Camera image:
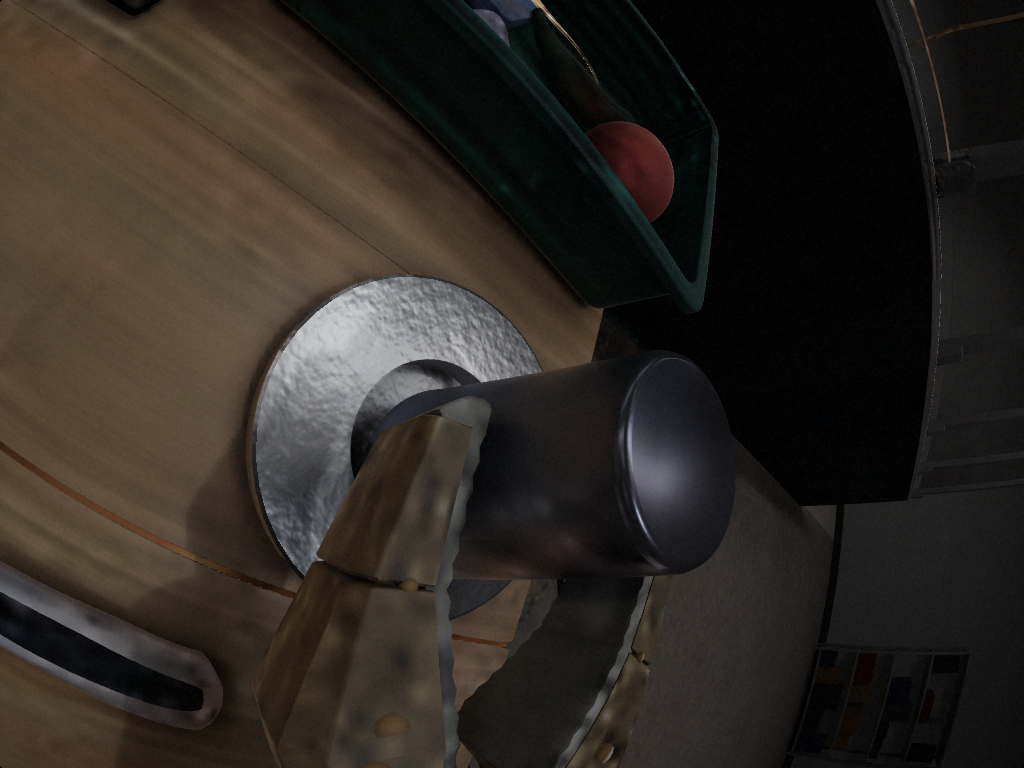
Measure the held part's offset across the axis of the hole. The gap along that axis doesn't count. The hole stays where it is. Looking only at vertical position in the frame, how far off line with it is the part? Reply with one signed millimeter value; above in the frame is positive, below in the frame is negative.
-12.5 mm
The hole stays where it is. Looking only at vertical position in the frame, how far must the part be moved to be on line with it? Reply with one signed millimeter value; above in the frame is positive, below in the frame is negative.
+12.5 mm
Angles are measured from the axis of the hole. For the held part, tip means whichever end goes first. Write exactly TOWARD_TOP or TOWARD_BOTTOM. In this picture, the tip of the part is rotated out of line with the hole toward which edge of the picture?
TOWARD_BOTTOM
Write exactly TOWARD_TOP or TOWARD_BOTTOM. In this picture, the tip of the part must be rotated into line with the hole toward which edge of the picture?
TOWARD_TOP
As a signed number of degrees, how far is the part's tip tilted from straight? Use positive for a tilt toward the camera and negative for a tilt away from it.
-5.2°
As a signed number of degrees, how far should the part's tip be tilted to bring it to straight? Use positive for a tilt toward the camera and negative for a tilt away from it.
+5.2°
